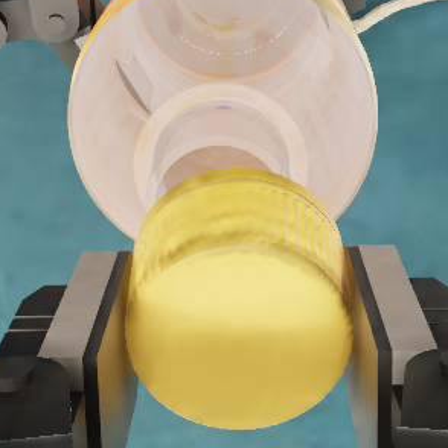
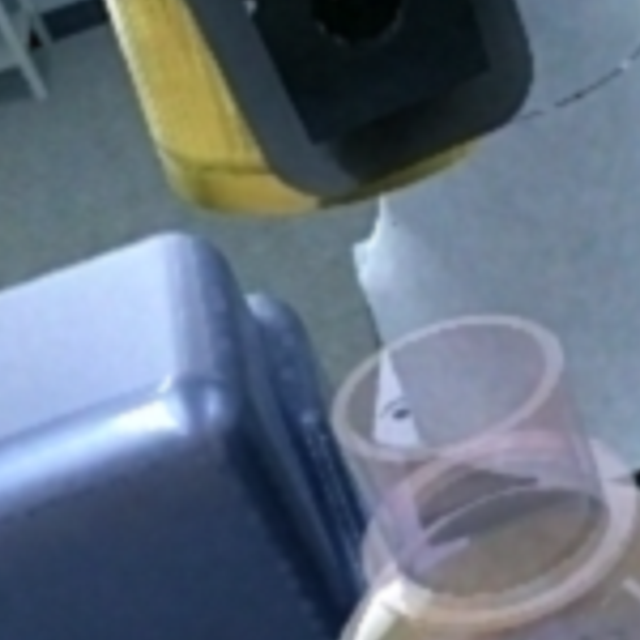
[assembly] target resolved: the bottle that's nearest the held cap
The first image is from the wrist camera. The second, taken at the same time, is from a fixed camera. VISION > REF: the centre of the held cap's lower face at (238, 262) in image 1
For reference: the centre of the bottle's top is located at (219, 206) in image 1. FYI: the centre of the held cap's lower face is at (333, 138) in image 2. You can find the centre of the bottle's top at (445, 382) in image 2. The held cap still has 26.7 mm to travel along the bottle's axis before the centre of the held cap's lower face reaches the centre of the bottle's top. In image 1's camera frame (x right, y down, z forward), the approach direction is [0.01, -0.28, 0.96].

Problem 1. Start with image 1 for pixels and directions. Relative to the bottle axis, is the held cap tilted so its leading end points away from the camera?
No
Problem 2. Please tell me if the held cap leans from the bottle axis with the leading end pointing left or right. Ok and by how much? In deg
1° left
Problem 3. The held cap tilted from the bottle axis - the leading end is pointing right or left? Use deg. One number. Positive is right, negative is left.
-1
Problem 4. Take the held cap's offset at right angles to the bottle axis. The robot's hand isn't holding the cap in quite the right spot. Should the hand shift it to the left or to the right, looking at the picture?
It should shift it to the left.
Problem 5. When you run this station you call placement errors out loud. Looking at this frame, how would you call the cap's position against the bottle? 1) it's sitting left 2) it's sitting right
2
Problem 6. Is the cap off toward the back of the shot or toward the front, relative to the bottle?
Toward the front
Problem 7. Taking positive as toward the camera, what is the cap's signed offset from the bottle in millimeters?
+1.9 mm
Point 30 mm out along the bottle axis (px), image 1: (213, 282)
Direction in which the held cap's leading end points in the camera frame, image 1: [0.00, -0.38, 0.93]
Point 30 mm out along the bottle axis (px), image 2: (343, 112)
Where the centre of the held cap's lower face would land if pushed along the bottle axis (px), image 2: (424, 371)
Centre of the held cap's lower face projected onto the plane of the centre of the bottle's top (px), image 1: (239, 197)
